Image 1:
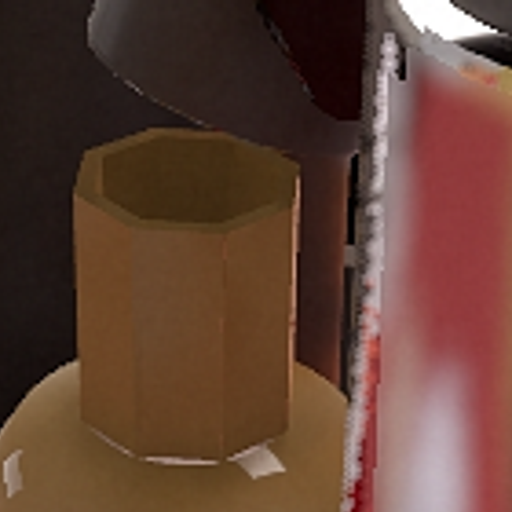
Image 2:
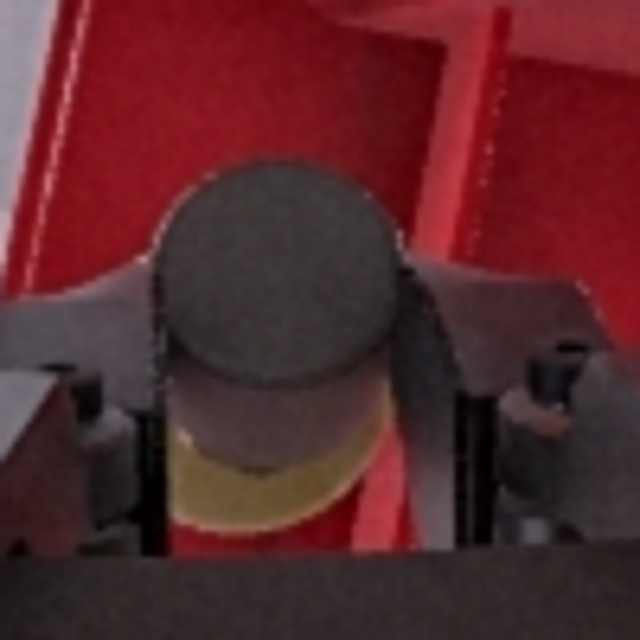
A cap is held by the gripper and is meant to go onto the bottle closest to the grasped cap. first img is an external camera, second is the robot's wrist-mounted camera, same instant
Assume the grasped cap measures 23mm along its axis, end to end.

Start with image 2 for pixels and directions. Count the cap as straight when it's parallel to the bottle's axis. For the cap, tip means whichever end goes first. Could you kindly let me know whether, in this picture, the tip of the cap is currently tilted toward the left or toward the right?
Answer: The tip is tilted toward the right.

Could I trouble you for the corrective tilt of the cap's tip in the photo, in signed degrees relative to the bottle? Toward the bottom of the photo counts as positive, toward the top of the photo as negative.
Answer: -21.8°

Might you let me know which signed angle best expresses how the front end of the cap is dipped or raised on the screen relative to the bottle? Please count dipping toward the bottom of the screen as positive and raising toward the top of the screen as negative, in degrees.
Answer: +21.8°

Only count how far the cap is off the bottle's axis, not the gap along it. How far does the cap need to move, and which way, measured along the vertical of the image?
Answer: 3 mm toward the bottom
